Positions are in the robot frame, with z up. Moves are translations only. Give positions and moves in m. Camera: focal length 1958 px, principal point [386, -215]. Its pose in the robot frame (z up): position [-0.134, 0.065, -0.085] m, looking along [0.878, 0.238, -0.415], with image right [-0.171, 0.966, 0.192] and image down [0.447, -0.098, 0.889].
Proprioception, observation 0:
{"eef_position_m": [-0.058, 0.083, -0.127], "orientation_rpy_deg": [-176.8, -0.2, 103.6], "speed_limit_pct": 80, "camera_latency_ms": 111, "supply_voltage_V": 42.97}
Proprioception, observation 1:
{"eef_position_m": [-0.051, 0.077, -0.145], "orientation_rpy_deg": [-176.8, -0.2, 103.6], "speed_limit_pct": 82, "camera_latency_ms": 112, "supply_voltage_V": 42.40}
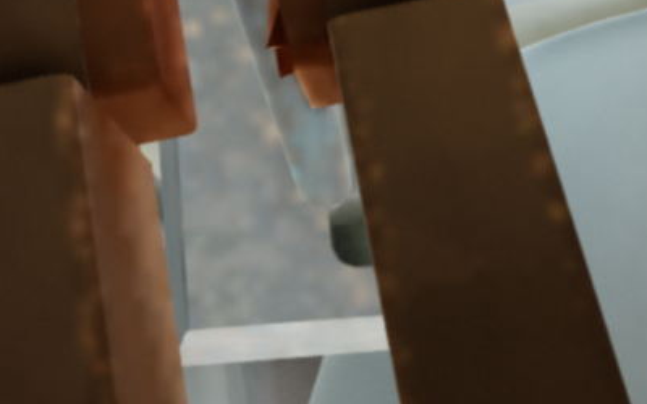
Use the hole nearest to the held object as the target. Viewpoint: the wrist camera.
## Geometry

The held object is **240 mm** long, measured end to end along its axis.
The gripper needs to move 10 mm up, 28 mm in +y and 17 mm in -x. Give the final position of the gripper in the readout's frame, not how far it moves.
[-0.068, 0.105, -0.135]
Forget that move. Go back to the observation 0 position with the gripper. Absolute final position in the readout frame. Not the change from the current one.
[-0.058, 0.083, -0.127]
